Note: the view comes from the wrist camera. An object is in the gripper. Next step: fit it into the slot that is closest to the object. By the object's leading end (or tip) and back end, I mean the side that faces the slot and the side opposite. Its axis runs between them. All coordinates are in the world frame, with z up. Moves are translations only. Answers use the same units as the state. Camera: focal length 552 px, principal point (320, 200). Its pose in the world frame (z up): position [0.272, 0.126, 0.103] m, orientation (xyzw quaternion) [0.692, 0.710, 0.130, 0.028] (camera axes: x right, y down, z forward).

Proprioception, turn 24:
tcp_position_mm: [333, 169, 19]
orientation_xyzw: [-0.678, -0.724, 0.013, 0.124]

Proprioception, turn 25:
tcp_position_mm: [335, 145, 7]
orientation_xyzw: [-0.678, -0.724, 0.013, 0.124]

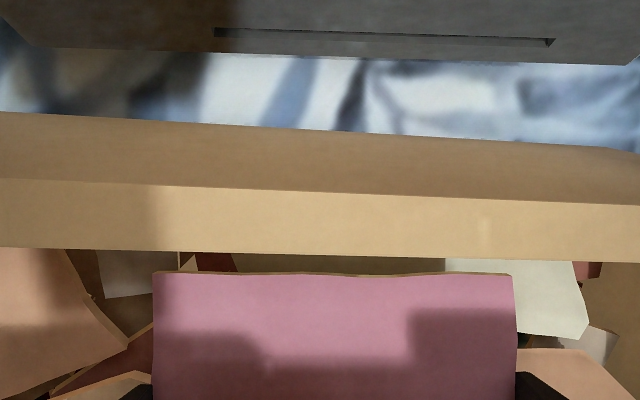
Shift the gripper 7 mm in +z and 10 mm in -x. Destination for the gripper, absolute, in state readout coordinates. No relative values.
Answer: [325, 145, 14]
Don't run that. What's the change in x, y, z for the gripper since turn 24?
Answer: [2, -24, -12]
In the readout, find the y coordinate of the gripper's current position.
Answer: 145
